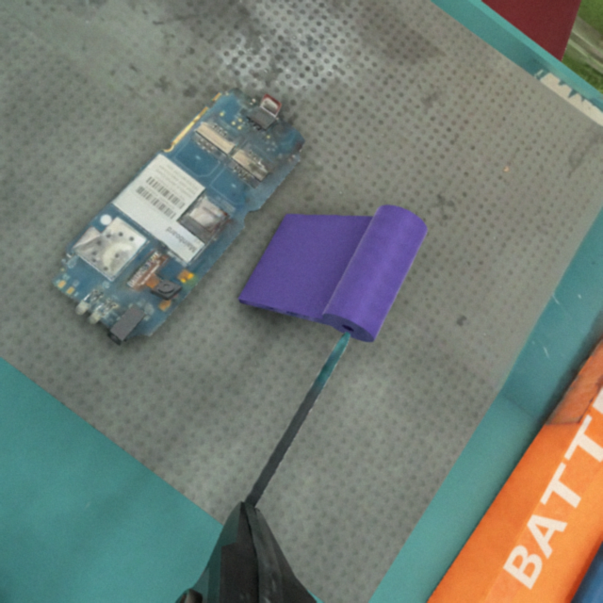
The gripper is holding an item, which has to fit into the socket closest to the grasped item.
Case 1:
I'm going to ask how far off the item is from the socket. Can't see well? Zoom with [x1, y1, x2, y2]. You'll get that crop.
[250, 280, 390, 420]
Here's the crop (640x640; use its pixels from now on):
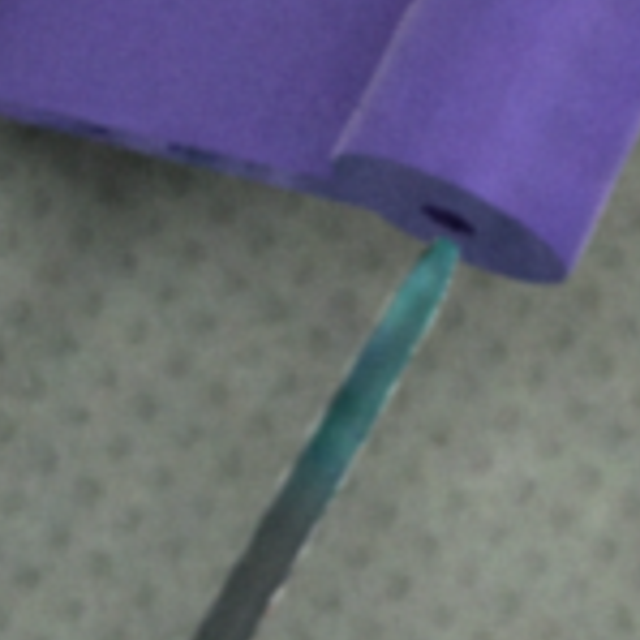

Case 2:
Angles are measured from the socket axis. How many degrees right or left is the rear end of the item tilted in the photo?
3° left.

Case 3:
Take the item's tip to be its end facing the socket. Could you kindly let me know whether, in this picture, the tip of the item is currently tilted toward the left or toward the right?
The tip is tilted toward the right.

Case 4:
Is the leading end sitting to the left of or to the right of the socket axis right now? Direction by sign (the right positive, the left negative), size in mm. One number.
0.7

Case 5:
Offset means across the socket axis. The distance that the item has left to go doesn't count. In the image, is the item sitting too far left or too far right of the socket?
Right

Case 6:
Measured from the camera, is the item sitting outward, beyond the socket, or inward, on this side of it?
Inward

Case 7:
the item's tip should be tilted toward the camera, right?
yes
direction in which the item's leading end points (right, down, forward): [0.50, -0.80, 0.33]
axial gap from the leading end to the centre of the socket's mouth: 2.6 mm
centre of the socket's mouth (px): [448, 220]
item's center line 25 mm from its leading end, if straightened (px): [291, 556]
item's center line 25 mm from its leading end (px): [275, 543]
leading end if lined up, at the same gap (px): [433, 250]
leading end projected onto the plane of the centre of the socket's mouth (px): [463, 212]
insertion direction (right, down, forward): [0.46, -0.85, 0.26]
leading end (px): [448, 244]
